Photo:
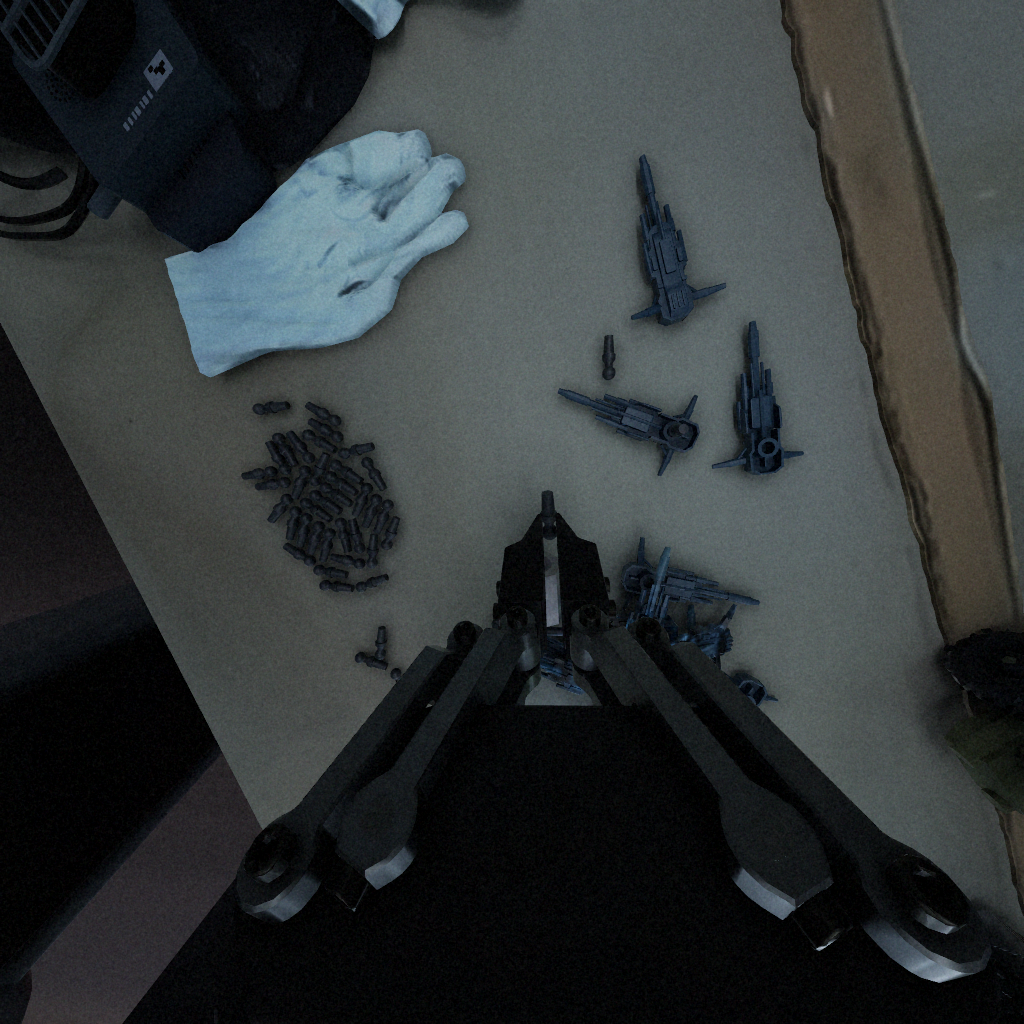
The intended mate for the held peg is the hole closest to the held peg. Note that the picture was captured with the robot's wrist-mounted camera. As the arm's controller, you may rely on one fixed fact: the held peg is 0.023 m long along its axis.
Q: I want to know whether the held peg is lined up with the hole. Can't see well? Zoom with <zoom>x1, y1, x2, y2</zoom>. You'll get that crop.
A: <zoom>480, 480, 630, 630</zoom>
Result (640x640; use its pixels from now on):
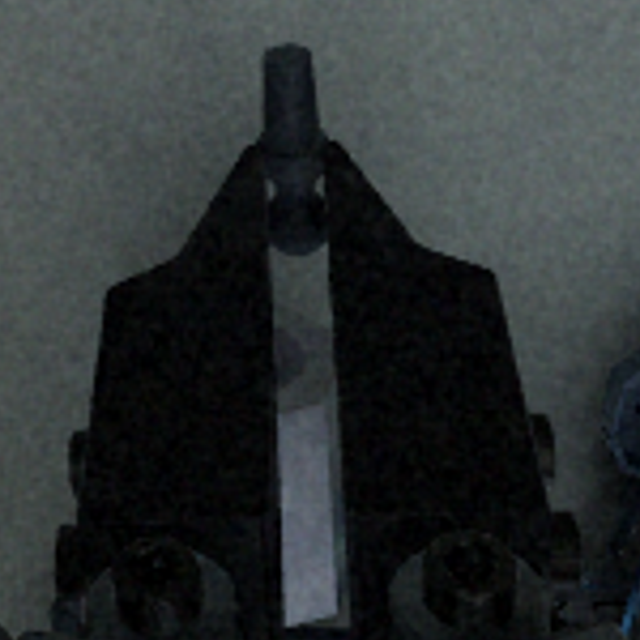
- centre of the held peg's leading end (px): [299, 251]
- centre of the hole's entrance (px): [249, 359]
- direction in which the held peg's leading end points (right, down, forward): [0.11, 0.87, 0.49]
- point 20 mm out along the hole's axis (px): [235, 212]
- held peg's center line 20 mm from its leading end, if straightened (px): [288, 84]
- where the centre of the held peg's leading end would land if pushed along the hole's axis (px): [307, 375]

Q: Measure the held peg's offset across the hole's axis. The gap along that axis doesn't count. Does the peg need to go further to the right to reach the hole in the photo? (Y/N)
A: N

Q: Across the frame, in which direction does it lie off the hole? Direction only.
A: right

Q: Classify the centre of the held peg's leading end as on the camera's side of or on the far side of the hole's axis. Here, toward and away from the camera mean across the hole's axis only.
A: camera's side

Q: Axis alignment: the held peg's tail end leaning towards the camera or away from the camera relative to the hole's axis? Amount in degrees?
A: away, 1°
